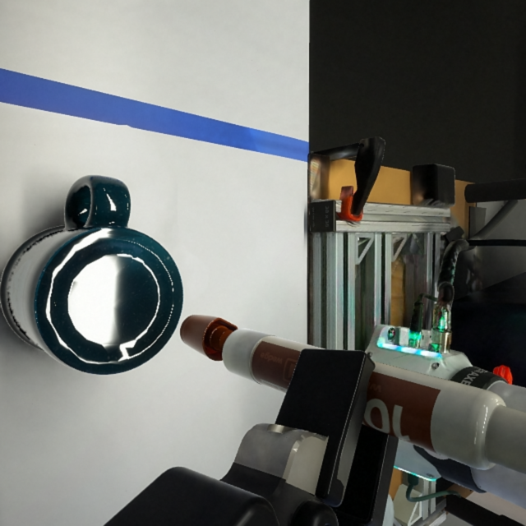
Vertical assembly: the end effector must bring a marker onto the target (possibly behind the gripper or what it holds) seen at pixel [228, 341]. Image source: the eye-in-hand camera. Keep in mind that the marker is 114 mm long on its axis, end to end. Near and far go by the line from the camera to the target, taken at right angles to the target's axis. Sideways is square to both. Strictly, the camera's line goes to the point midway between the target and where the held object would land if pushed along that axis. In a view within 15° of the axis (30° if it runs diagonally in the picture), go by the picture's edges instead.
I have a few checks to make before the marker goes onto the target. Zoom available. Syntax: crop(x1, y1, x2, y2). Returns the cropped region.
crop(180, 300, 290, 410)
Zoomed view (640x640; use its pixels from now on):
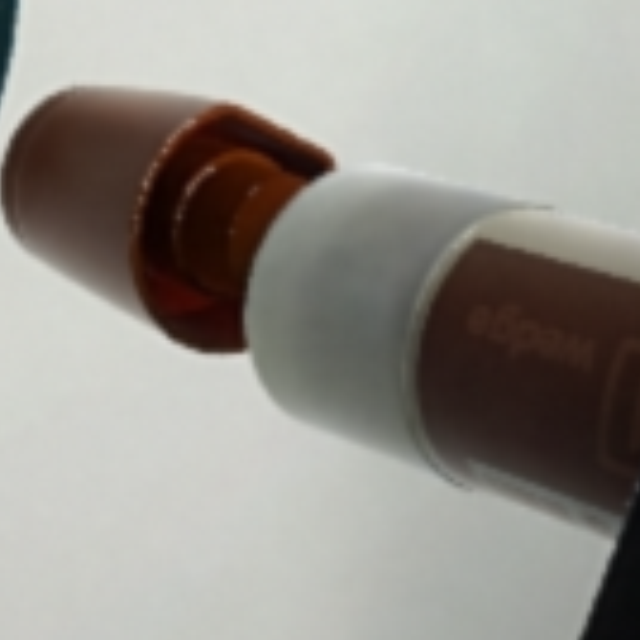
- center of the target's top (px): (282, 240)
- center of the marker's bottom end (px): (352, 295)
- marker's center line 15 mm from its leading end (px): (500, 343)
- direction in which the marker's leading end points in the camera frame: [-0.65, -0.04, 0.76]
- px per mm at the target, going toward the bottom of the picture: 14.4
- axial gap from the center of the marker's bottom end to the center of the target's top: 11 mm
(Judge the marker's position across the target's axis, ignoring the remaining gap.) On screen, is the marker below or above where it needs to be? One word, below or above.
below
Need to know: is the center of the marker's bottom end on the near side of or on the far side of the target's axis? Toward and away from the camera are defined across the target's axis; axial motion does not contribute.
near side
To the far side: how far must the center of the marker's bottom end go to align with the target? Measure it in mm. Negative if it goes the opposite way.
+2
